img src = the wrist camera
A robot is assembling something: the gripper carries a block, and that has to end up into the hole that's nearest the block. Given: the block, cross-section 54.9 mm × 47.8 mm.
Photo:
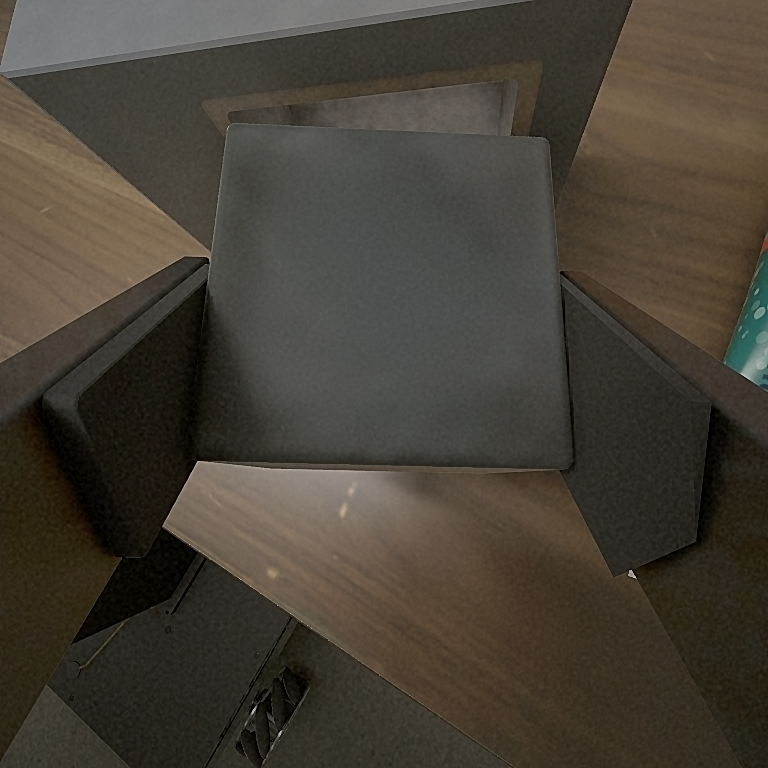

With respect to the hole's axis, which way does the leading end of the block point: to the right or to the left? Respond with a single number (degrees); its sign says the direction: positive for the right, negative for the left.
-1.2
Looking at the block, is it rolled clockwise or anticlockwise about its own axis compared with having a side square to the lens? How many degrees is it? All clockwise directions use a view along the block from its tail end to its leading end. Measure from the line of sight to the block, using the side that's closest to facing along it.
Clockwise, 1.2°
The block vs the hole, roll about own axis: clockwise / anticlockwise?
Clockwise
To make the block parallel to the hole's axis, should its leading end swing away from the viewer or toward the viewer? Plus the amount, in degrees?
Toward, 2.5°
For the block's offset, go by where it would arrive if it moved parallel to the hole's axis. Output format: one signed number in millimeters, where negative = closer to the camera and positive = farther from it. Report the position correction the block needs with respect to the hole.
7
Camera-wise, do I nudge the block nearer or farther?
farther
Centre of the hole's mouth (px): [384, 182]
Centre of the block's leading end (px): [385, 214]
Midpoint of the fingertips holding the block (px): [383, 329]
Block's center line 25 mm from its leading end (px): [382, 318]
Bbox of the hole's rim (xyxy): [223, 77, 519, 240]
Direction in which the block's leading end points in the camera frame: [0.02, -0.97, 0.22]
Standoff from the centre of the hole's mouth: 13 mm
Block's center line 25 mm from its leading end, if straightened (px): [379, 320]
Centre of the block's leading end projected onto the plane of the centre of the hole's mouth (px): [387, 163]
